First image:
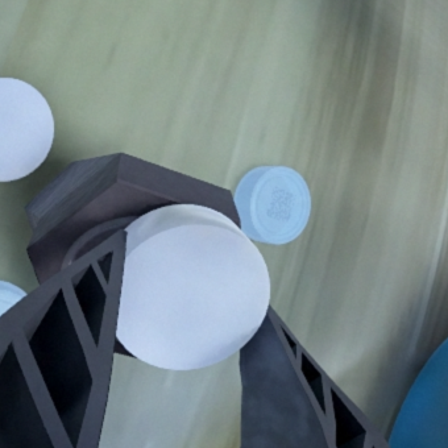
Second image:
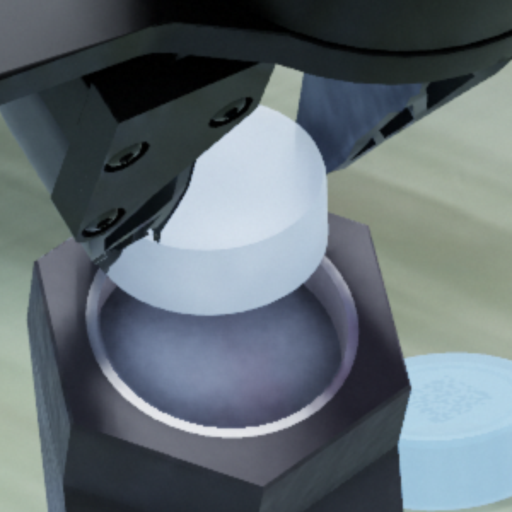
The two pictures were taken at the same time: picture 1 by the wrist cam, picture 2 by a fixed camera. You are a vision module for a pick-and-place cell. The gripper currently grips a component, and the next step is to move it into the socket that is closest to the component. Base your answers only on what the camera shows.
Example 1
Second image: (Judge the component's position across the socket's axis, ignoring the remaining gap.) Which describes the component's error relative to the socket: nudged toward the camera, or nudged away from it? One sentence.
It's nudged away from the camera.
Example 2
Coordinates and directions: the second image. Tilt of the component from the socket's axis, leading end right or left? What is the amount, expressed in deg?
Right, 9 degrees
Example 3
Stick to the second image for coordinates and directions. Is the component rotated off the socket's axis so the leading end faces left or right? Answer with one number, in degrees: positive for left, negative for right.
-9
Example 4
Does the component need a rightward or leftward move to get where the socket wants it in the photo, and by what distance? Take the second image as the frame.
Rightward, 3.7 mm
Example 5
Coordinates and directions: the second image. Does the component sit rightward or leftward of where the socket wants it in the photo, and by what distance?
Leftward, 3.7 mm
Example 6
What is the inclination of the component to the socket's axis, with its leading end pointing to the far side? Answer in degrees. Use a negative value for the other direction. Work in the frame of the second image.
-11
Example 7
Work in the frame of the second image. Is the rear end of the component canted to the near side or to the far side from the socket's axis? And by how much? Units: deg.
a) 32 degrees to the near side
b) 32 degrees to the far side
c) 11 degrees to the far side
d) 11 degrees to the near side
c
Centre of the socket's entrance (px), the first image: (141, 287)
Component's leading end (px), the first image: (180, 277)
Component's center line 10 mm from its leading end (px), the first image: (189, 298)
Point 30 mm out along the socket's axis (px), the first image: (139, 390)
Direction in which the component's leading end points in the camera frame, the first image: [-0.23, -0.22, 0.95]
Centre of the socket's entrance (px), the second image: (222, 322)
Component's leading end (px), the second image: (211, 237)
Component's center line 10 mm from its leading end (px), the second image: (209, 183)
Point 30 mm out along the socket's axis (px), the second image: (245, 195)
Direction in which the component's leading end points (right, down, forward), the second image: [0.00, 0.72, 0.69]
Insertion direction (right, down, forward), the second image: [-0.13, 0.55, 0.82]
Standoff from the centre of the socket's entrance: 5.1 mm
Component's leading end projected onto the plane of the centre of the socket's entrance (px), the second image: (207, 258)
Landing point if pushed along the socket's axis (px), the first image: (179, 263)
